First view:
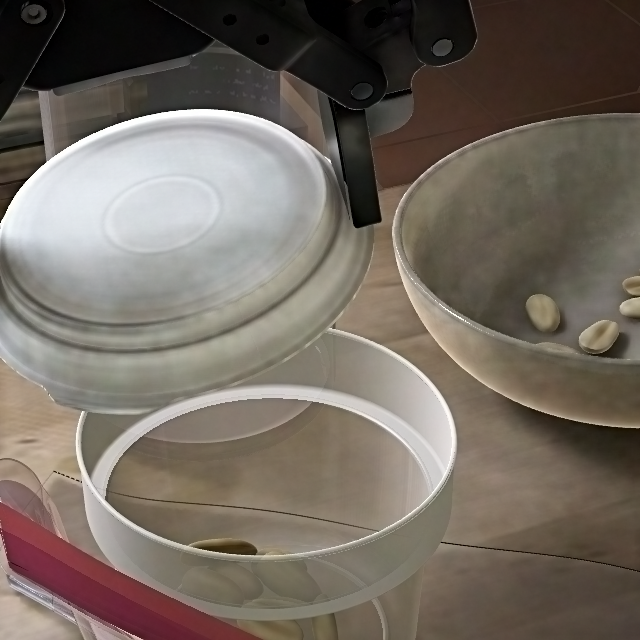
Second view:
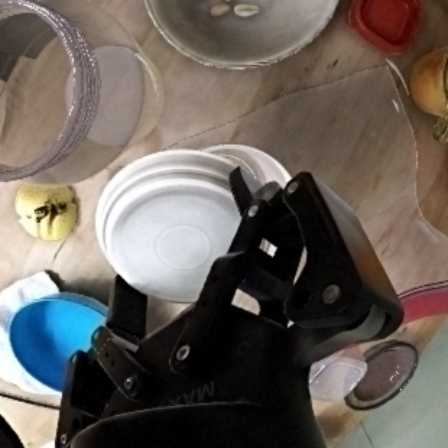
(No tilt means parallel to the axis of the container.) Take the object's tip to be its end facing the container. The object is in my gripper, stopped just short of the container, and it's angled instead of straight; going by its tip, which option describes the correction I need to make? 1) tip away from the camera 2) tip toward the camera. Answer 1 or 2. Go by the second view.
1
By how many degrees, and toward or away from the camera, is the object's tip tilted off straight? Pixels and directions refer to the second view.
12 degrees, toward the camera.
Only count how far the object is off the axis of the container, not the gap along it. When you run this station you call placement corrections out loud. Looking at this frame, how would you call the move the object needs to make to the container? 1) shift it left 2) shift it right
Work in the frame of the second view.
2
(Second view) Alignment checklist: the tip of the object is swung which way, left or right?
right
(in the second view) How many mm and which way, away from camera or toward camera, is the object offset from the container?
6.3 mm toward the camera.
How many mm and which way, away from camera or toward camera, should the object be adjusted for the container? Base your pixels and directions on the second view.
6.3 mm away from the camera.
